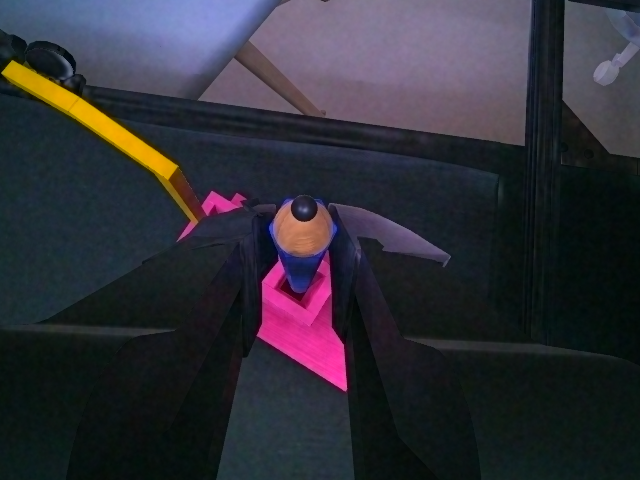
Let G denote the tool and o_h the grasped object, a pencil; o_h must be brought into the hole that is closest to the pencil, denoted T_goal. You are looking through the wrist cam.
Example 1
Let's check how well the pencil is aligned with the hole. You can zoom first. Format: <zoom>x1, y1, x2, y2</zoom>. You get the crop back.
<zoom>230, 230, 340, 340</zoom>
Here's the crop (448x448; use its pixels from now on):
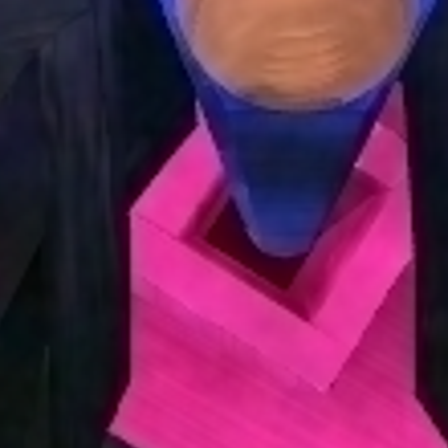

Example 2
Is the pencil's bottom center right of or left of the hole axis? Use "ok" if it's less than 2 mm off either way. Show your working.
Bottom at (285, 216), hole at (285, 214)
Gap along the axis ≈ 2.6 mm
Pushed straight in, it lands at (283, 218)
Its miss has a component of 1.6 px left
Scale that way ≈ 7.59 px/mm
Offset = 1.6 / 7.59 = 0.2 mm
Answer: ok

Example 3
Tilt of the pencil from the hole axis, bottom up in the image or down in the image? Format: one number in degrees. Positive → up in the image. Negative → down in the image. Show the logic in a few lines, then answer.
Bottom at (285, 216)
50 mm back along its center line: (286, 193)
If it were straight, that would be at (315, 182)
The difference has a component of 10.7 px down in the image
At about 9.45 px/mm, that's 10.7 / 9.45 = 1.1 mm
Its upper end leans asin(1.1 / 50) = 1° that way, so its bottom points up in the image
Answer: 1

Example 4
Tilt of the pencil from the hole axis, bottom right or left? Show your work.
Bottom at (285, 216)
50 mm back along its center line: (286, 193)
If it were straight, that would be at (315, 182)
The difference has a component of 28.6 px left
At about 9.44 px/mm, that's 28.6 / 9.44 = 3.0 mm
Its upper end leans asin(3.0 / 50) = 3° that way, so its bottom points right
Answer: right

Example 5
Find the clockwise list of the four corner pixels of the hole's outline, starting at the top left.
(261, 110), (388, 190), (309, 319), (180, 238)

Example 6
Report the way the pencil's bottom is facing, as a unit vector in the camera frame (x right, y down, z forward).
[-0.04, 0.14, 0.99]

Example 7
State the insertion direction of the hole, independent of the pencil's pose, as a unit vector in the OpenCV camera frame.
[-0.10, 0.16, 0.98]

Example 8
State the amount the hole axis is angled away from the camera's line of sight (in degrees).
6°

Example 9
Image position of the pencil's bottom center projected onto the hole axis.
(286, 213)

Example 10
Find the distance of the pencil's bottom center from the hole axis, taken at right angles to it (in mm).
0.6 mm
